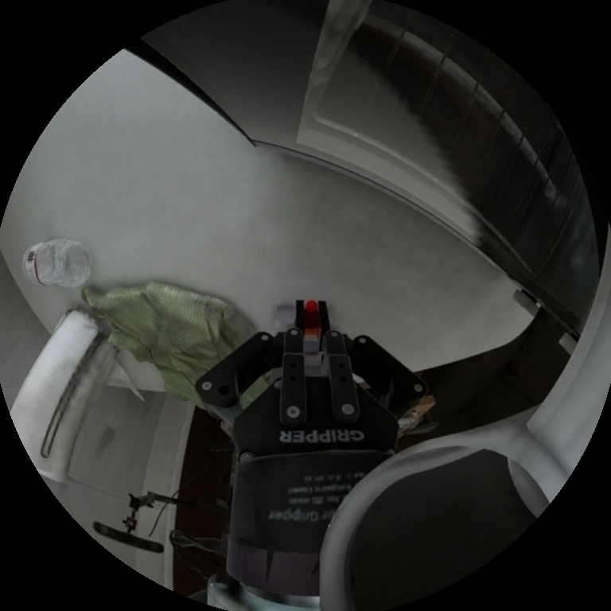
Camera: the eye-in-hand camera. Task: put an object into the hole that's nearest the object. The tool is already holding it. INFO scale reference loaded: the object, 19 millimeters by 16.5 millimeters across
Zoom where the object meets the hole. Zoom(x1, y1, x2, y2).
zoom(250, 290, 350, 390)
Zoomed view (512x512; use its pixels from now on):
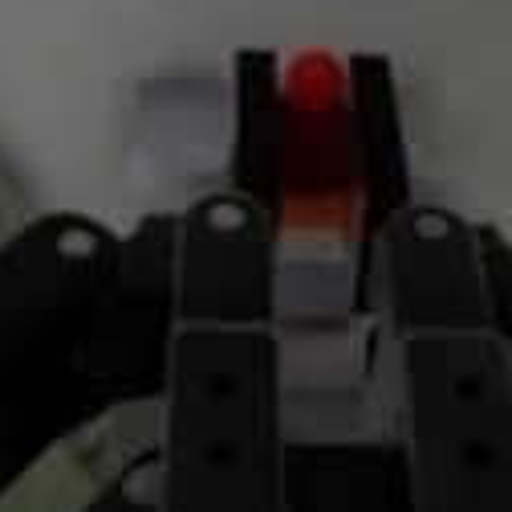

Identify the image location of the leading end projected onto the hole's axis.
[318, 207]

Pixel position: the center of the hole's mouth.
[308, 296]

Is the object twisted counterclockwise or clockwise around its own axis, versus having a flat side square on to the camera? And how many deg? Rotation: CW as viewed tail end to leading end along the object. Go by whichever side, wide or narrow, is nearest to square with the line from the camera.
7° counterclockwise

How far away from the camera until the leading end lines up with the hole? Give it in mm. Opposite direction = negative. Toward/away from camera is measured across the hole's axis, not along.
-0.2

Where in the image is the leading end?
[302, 205]

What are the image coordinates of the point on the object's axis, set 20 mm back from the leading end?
[312, 110]

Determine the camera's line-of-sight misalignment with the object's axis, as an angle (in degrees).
49

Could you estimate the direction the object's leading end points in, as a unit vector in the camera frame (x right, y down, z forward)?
[-0.07, 0.82, 0.57]

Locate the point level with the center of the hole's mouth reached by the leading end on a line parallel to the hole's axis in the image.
[293, 294]

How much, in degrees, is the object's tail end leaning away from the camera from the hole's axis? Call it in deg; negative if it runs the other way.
4

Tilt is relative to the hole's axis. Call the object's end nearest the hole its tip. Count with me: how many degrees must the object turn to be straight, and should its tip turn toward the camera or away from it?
4 degrees, away from the camera.

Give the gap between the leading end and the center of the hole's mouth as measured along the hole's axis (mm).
23.7

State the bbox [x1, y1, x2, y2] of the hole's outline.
[254, 260, 366, 334]

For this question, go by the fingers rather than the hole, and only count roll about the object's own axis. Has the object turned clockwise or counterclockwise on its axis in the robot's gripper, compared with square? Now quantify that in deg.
2° counterclockwise

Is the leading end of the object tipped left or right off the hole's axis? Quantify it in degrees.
0°
